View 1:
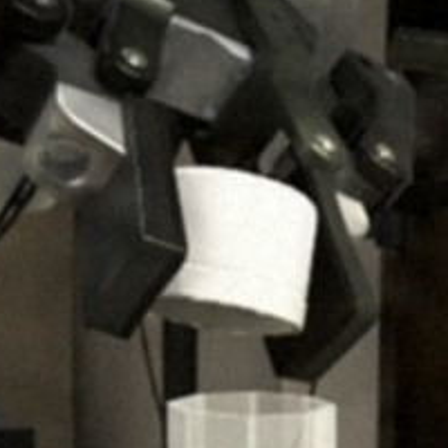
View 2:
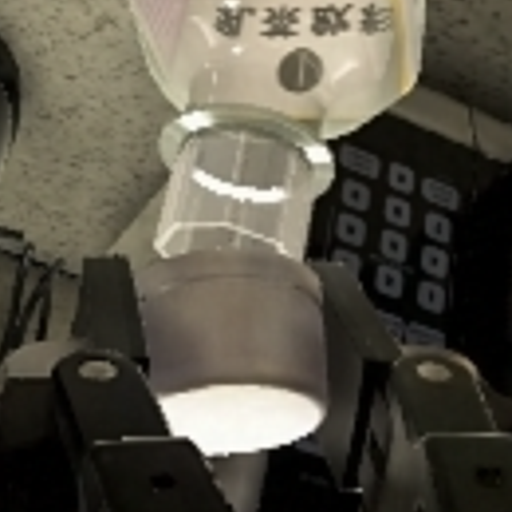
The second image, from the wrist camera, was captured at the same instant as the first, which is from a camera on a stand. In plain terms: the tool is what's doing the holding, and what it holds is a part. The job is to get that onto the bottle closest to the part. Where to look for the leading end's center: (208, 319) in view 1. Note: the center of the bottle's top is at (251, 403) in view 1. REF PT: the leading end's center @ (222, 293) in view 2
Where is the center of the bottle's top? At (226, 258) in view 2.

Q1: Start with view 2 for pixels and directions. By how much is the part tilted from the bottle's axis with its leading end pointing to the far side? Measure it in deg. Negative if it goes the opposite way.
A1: +3
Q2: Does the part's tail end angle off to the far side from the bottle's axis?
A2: No
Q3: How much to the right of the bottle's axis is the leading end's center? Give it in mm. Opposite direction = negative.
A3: +0.7
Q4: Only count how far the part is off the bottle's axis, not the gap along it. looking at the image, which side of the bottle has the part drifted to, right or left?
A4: right
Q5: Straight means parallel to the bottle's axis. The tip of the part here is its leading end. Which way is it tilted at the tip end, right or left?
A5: left
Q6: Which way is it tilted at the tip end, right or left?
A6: left
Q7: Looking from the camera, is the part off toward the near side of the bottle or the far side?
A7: Near side
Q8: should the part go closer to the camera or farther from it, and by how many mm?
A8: farther from the camera, 13.2 mm
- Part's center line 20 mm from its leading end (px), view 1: (230, 206)
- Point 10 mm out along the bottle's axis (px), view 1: (251, 340)
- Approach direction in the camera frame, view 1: [-0.02, 1.00, 0.00]
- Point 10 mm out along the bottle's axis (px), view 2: (215, 309)
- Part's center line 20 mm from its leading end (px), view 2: (227, 411)
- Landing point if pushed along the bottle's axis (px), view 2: (237, 225)
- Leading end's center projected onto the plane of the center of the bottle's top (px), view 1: (207, 393)
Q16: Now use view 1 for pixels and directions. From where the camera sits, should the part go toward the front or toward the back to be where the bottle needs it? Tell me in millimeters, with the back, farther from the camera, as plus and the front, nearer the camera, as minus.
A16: -11.1 mm
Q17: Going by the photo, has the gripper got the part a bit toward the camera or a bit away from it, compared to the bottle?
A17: A bit away from the camera, 11.1 mm.
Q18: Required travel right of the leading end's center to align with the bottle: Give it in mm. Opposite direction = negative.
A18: +7.1
